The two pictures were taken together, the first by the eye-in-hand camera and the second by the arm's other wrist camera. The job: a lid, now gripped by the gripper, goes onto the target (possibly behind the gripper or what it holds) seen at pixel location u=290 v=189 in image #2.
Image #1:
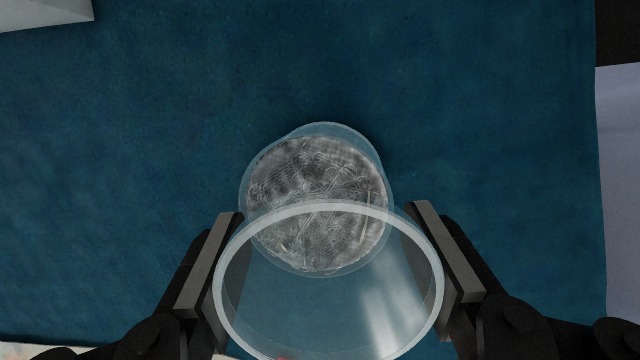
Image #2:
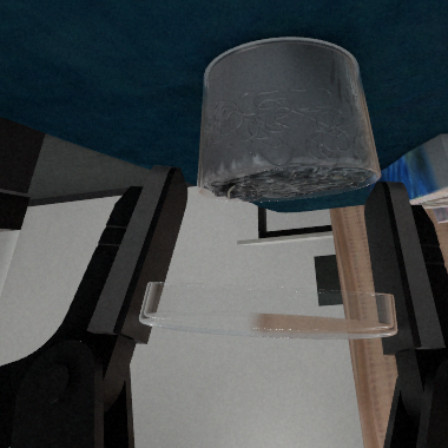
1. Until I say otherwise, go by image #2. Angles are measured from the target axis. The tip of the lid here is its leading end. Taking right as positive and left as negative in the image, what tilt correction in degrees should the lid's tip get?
-7°

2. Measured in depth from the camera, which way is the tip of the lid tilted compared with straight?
Away from the camera

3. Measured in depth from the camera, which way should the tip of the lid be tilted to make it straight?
Toward the camera

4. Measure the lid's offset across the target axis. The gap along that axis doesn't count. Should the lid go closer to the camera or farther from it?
Farther

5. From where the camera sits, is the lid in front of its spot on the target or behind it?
in front

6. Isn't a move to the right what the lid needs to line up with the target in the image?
Yes

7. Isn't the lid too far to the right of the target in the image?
No

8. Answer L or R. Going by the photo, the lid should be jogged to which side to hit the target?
R
